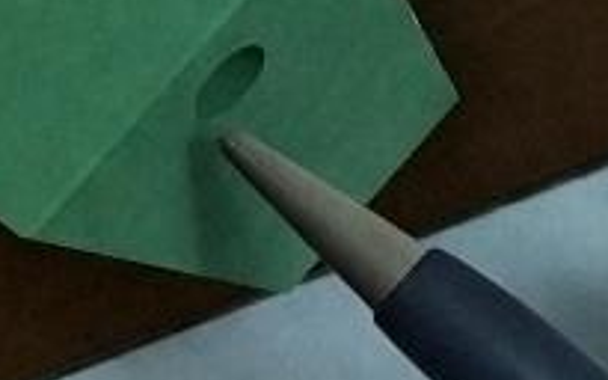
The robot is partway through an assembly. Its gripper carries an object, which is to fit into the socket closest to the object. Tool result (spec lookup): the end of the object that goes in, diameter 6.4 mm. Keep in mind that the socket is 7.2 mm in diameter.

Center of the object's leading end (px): [221, 133]
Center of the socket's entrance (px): [230, 82]
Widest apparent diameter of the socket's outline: 95 px
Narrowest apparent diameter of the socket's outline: 39 px
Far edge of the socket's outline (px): [244, 95]
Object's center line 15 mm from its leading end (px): [383, 269]
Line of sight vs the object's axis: 79.7°
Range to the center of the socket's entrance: 9.5 cm
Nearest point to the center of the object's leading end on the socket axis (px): [262, 109]
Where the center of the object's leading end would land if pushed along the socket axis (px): [188, 105]
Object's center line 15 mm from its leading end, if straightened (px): [381, 266]
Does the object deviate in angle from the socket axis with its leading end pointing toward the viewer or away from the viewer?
Toward
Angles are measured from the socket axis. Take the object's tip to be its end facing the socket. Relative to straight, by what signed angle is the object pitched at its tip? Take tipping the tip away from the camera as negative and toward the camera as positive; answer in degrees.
+10.3°
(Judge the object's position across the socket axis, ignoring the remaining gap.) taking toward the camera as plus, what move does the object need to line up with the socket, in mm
-2.8 mm
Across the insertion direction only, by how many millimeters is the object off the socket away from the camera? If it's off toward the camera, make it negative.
-2.8 mm
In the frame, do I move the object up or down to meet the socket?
up
